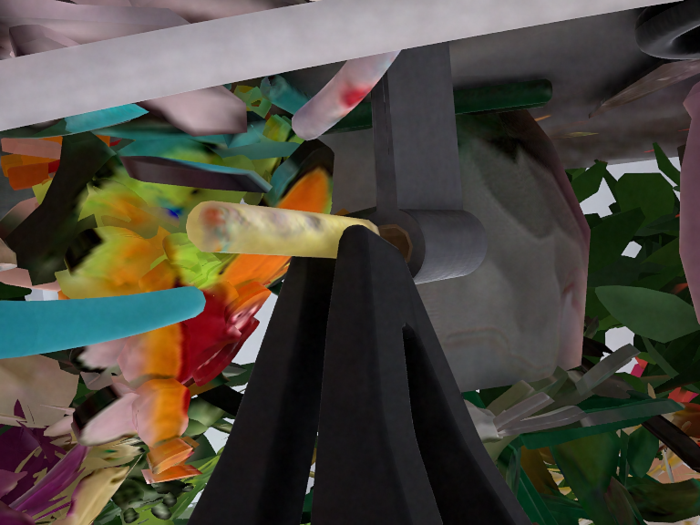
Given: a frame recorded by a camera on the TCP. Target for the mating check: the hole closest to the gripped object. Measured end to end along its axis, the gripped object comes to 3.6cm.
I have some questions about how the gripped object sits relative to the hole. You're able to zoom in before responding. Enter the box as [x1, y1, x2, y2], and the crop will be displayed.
[240, 160, 490, 410]
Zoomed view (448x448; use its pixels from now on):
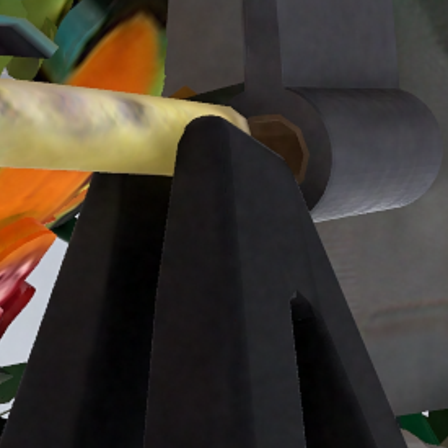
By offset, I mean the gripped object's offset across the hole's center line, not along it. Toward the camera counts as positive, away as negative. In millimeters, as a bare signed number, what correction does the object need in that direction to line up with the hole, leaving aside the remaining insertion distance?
-3
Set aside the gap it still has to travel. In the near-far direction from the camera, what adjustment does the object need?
Move it farther from the camera.
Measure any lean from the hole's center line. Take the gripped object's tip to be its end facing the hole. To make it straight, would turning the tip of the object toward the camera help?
No
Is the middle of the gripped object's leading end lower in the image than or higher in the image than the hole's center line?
higher
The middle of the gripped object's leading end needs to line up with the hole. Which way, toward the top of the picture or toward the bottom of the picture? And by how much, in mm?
down, 1 mm
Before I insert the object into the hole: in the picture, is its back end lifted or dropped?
Lifted
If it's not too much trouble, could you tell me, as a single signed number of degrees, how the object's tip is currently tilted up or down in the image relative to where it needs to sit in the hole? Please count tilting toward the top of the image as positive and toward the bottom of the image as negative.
-5°
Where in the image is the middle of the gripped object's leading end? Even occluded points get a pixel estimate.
[233, 143]
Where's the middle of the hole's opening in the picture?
[267, 157]
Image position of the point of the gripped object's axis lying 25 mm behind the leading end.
[36, 126]
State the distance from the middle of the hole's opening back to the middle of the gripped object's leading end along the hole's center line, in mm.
13 mm
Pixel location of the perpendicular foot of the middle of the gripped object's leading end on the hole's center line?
[203, 162]
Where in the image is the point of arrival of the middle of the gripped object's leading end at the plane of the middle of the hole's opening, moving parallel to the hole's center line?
[296, 140]
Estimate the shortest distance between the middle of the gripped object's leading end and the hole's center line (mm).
4 mm
